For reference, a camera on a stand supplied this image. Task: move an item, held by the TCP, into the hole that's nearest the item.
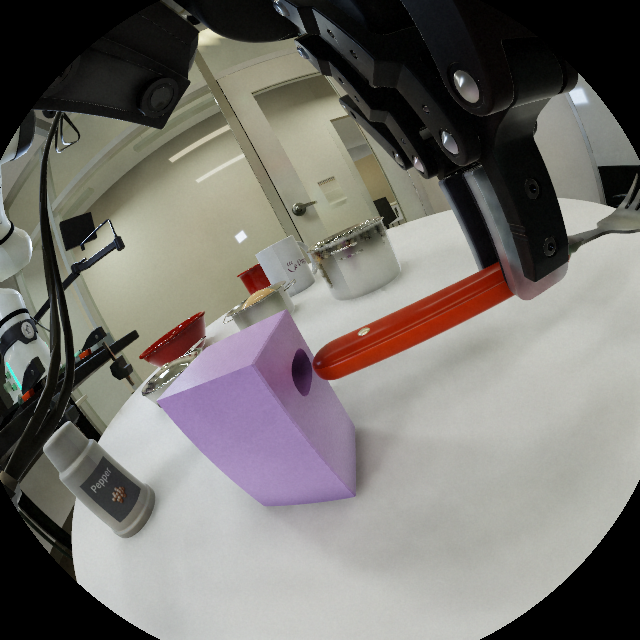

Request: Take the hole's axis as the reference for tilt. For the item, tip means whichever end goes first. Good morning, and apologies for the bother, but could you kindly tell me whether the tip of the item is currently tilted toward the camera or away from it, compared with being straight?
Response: Away
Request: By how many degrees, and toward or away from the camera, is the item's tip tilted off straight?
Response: 4 degrees, away from the camera.
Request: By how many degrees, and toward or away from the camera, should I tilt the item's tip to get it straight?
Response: 4 degrees, toward the camera.
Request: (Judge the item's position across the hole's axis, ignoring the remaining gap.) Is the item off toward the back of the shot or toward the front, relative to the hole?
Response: Toward the back
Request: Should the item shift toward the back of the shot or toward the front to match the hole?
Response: Toward the front
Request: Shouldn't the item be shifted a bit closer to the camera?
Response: Yes
